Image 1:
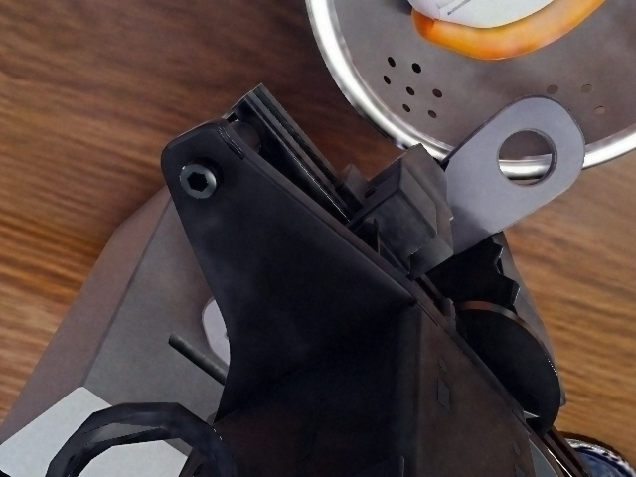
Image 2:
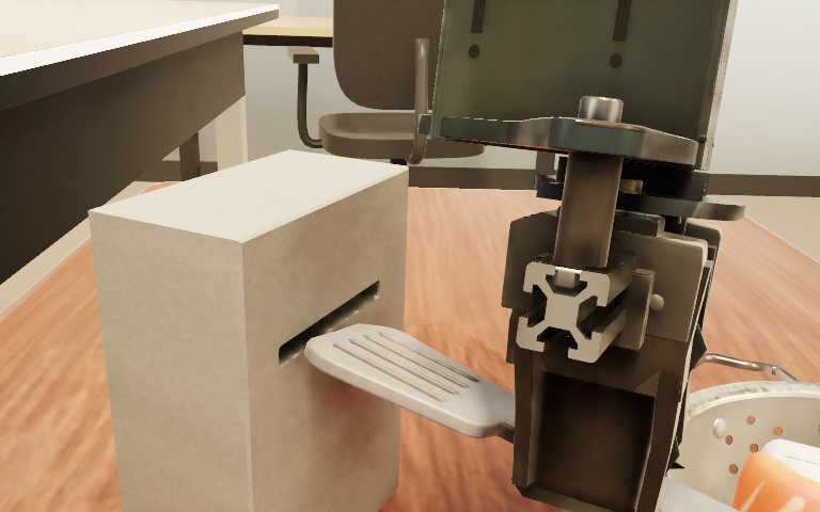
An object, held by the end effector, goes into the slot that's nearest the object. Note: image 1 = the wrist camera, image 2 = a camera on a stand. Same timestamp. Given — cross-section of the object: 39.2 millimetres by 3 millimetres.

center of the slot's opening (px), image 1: (231, 384)
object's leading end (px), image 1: (237, 377)
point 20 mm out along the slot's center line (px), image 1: (291, 346)
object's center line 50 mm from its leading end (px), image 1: (395, 255)
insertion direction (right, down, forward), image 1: [-0.75, 0.54, 0.38]
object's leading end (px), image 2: (334, 333)
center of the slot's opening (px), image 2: (334, 319)
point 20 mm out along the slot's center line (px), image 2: (420, 340)
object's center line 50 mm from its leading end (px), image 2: (552, 445)
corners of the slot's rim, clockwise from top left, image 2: (278, 347), (379, 279), (379, 297), (279, 369)
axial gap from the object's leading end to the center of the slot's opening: 0.6 mm
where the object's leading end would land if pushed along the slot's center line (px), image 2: (332, 332)
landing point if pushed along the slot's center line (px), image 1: (236, 378)
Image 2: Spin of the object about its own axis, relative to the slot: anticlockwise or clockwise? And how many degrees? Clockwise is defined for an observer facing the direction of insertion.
clockwise, 16.7°
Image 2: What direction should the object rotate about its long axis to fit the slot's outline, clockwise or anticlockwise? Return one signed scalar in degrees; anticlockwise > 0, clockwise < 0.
16.7
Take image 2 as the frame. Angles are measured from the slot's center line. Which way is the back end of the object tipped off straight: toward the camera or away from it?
The back end is tipped away from the camera.
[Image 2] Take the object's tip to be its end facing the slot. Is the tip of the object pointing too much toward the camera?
Yes
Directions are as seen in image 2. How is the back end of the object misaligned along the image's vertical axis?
Tilted down
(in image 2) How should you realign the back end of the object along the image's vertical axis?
Tilt it up
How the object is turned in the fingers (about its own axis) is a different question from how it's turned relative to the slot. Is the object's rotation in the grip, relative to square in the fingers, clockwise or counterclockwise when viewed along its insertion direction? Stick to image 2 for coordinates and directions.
Clockwise
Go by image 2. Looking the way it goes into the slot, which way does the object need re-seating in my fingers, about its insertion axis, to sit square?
Counterclockwise
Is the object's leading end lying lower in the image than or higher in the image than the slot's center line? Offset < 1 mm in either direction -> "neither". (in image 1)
neither
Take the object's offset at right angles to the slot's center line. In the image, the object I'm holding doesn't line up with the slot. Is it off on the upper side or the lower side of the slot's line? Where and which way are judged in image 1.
upper
